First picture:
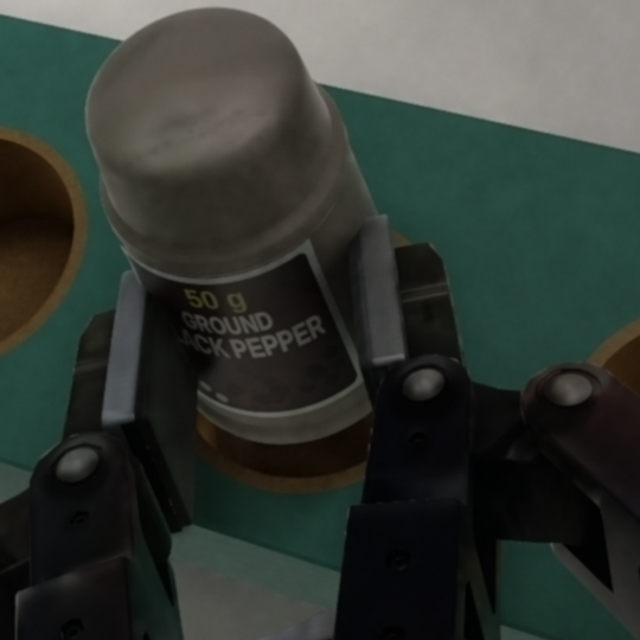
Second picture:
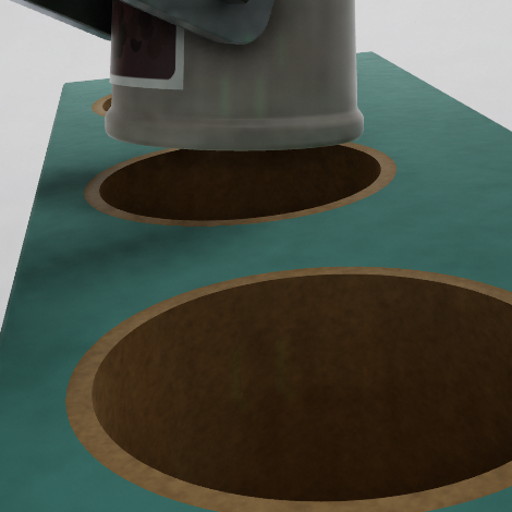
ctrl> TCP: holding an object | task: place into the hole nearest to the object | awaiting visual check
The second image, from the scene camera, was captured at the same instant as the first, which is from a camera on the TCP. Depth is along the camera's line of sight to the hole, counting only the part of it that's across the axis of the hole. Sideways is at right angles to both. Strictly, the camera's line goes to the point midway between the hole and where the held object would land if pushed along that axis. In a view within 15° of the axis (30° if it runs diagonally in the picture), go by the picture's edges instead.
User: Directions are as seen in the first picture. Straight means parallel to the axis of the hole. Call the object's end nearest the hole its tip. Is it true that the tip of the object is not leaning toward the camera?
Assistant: No
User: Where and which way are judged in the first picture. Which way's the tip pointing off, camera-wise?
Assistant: Toward the camera.
